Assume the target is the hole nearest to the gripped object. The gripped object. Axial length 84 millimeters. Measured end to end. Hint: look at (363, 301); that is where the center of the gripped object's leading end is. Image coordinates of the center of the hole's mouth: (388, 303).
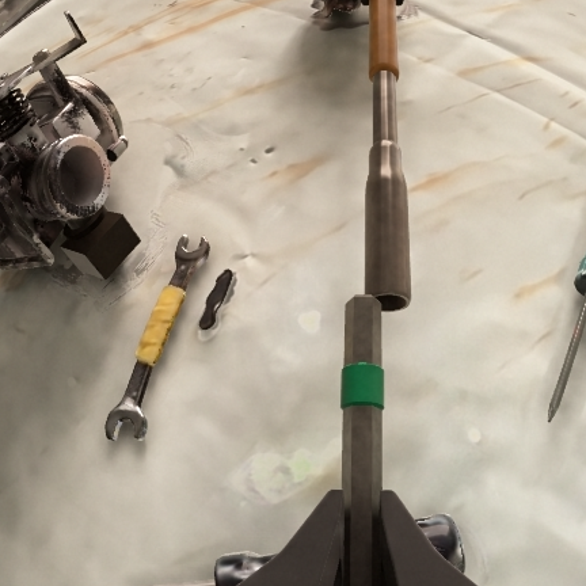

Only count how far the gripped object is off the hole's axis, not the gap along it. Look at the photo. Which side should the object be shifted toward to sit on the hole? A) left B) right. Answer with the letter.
B
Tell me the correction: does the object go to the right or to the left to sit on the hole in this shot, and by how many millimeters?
To the right, 6 millimeters
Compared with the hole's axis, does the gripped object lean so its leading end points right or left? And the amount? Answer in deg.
0°
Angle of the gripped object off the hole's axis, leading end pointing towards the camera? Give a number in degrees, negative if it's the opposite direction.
-2
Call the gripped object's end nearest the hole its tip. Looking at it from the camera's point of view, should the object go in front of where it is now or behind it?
behind
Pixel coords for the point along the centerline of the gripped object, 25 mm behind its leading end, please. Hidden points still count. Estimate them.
(362, 395)
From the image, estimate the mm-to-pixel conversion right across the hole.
3.8
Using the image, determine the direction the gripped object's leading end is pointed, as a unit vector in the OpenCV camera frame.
[0.00, -0.93, 0.37]
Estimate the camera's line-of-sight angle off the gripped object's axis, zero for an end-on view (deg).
62
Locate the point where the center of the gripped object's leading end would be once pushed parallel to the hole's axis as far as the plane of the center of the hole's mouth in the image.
(363, 297)
